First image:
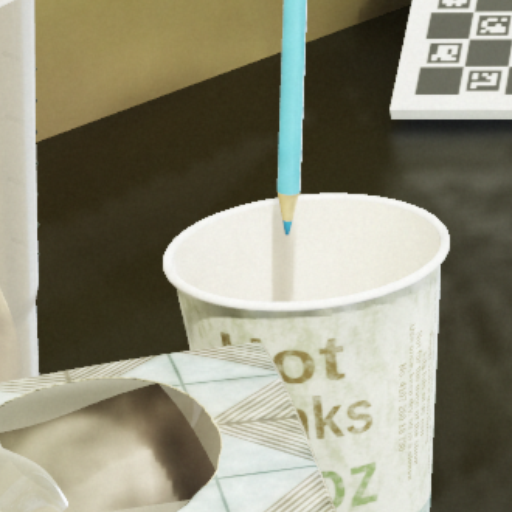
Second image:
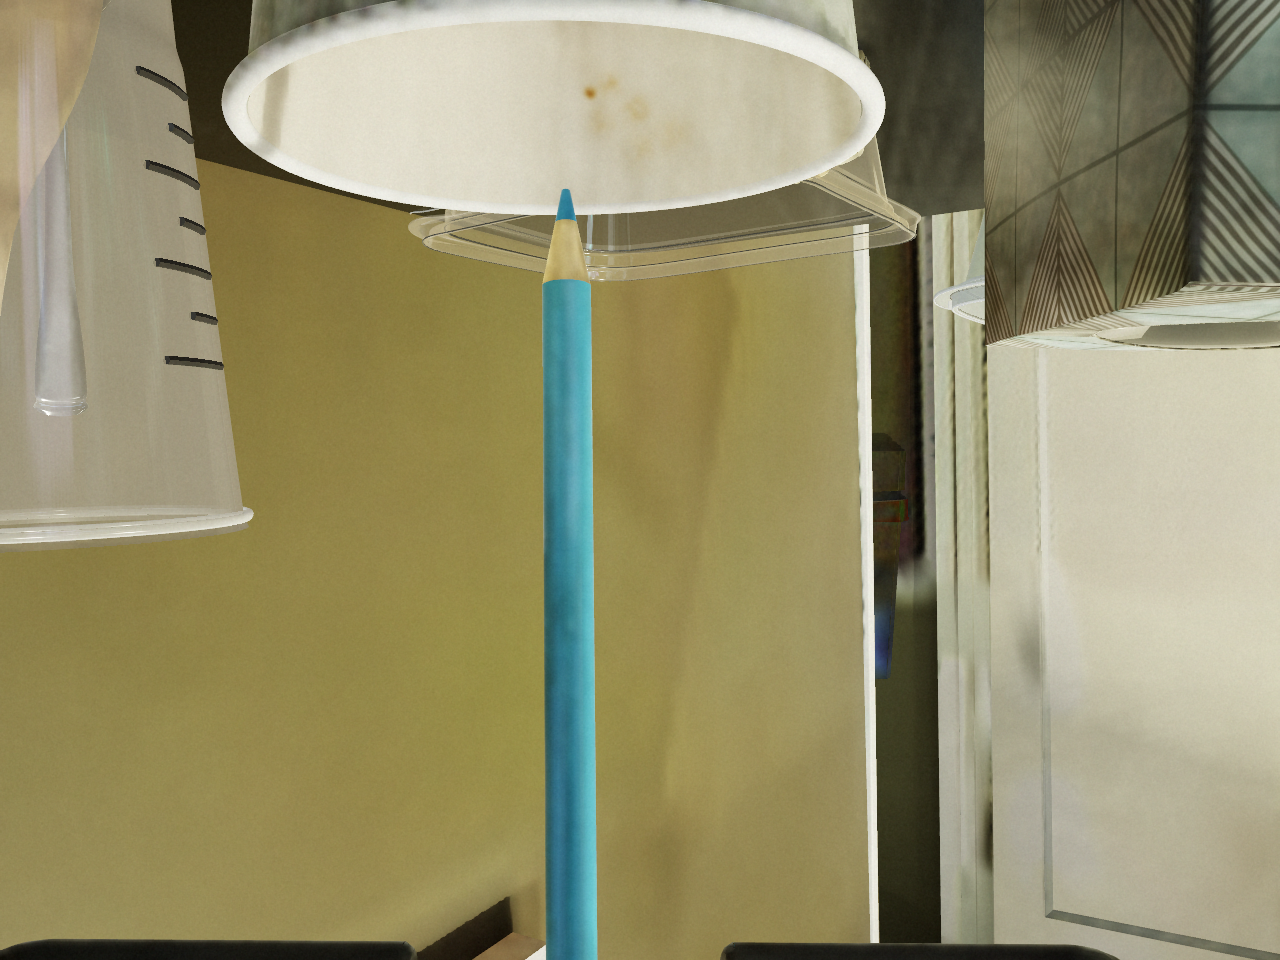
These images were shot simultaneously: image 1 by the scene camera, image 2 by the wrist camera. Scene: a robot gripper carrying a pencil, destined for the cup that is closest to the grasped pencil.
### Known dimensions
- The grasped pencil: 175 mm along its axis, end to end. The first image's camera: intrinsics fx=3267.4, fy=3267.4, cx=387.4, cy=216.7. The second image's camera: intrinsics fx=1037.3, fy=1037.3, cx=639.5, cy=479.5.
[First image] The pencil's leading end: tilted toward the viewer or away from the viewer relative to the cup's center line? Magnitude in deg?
Toward, 1 degree

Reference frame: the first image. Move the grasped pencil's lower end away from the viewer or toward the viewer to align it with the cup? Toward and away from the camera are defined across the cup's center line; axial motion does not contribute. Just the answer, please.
Away

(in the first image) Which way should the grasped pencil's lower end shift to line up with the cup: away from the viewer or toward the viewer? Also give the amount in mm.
Away, 1.0 mm

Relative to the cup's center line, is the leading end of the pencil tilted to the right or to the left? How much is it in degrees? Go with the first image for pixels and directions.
Left, 7 degrees

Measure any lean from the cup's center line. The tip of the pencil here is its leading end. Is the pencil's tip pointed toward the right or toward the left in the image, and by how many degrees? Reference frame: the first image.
Toward the left, 7°
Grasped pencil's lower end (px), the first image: (287, 235)
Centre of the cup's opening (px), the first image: (306, 246)
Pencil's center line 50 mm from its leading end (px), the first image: (292, 81)
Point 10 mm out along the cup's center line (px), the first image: (303, 216)
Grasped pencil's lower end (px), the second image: (565, 188)
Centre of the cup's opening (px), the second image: (560, 144)
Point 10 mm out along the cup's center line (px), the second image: (562, 216)
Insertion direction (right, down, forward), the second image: [-0.02, -1.00, -0.03]
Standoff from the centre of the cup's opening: 4.7 mm
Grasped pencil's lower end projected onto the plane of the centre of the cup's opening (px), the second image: (565, 156)
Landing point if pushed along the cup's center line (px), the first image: (288, 249)

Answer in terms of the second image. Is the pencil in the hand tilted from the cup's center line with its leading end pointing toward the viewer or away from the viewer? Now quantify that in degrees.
Away, 7 degrees

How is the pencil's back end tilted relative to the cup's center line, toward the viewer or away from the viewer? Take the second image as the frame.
Toward
